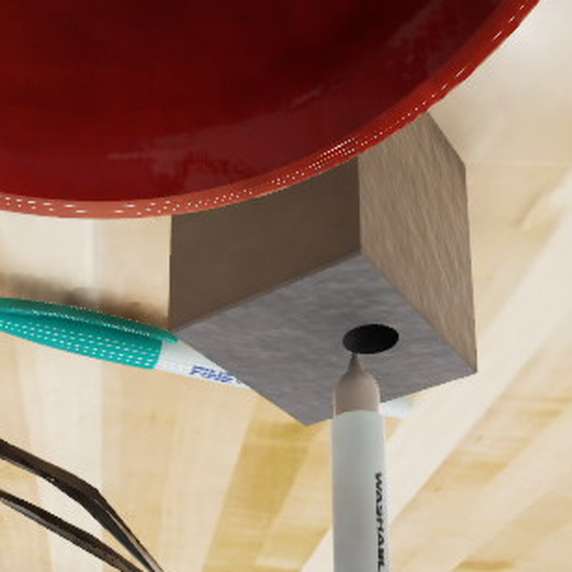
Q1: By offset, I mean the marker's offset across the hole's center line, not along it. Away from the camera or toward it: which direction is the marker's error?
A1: Toward the camera.

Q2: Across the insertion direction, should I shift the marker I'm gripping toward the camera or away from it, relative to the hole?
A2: I should shift it away from the camera.

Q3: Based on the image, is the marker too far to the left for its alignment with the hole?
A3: Yes

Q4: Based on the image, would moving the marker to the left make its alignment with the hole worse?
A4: Yes
